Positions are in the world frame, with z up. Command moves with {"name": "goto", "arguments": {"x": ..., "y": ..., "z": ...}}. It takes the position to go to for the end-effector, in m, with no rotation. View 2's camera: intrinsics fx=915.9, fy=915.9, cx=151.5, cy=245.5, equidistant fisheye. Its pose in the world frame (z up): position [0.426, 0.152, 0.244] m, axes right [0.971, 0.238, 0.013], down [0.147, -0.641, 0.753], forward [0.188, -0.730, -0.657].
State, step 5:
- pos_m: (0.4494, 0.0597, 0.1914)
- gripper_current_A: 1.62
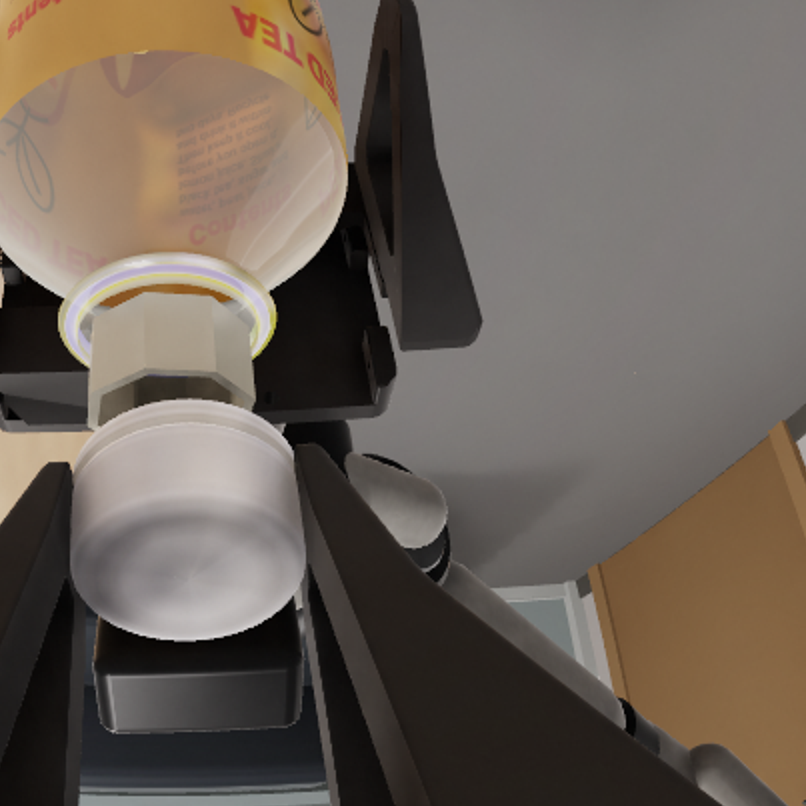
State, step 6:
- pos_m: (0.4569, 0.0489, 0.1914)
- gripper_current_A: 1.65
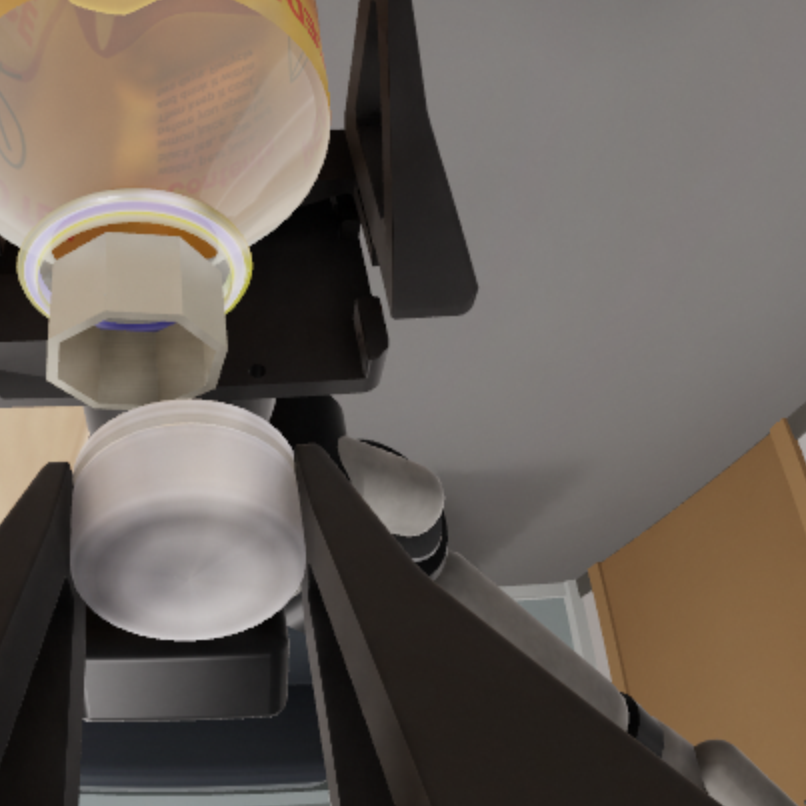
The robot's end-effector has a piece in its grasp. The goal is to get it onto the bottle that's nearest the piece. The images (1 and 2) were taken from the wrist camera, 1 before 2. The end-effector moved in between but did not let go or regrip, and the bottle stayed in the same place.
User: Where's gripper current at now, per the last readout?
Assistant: 1.65 A
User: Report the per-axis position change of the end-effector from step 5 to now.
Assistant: (0.0075, -0.0108, 0.0000)
